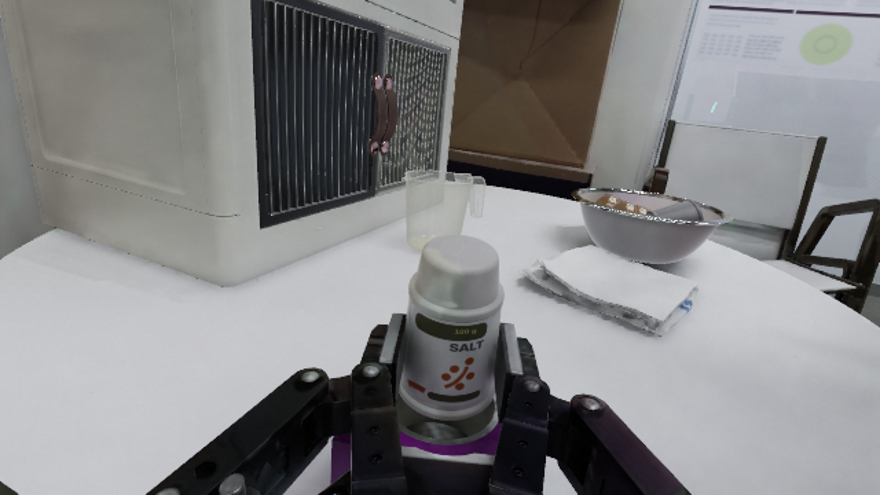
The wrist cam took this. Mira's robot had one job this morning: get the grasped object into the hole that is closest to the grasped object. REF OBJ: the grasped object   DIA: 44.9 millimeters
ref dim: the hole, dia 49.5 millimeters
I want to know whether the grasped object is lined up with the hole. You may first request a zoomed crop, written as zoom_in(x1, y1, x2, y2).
zoom_in(280, 170, 600, 490)
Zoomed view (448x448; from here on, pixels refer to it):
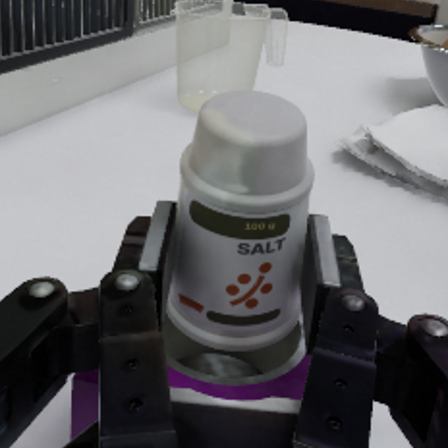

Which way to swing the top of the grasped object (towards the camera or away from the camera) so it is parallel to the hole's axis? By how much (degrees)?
Away, 8 degrees
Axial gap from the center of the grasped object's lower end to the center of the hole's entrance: 9 mm
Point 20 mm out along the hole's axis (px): (231, 268)
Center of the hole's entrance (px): (225, 320)
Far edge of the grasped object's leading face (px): (237, 251)
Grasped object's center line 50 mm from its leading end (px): (247, 165)
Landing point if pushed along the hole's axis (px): (228, 320)
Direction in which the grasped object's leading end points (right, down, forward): [-0.08, 0.89, 0.45]
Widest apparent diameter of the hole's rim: 153 px
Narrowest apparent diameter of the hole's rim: 101 px
